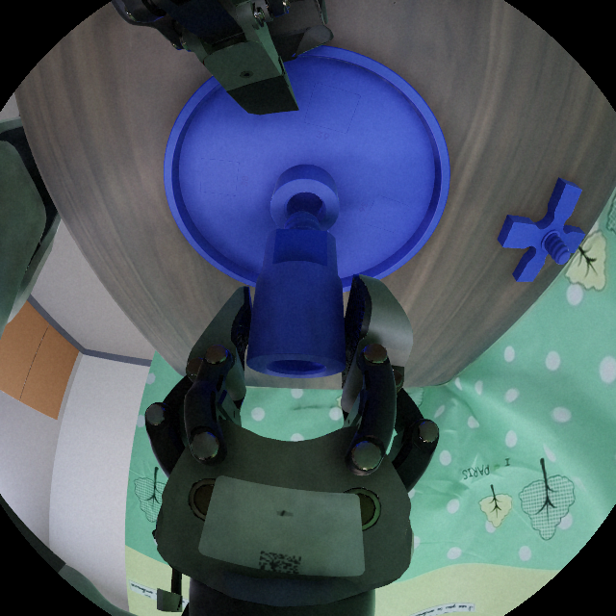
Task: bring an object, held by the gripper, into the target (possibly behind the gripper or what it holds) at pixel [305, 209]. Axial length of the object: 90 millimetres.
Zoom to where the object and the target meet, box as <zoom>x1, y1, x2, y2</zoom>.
<zoom>170, 120, 390, 340</zoom>
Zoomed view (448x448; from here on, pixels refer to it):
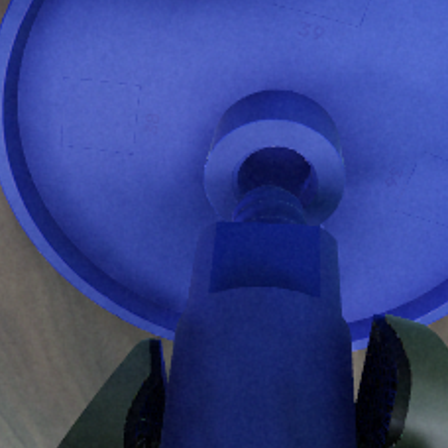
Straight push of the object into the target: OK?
No. Swing the object's back end 9.2° toward the viewer, pivoting on its leading end. Move the object 1.2 mm to the right and 5.1 mm toward the viewer. Then guide it straight in.
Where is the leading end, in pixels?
[269, 205]
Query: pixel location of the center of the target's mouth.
[274, 182]
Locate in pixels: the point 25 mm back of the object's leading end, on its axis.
[266, 266]
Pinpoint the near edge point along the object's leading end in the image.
[270, 183]
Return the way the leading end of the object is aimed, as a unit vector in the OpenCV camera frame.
[0.02, -0.88, 0.47]
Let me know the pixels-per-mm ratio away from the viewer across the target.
2.8
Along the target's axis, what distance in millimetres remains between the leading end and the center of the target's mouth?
5.3 mm
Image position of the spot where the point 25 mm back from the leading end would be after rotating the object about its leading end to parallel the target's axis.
[266, 256]
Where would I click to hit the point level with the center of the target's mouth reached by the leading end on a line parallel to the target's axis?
[270, 196]
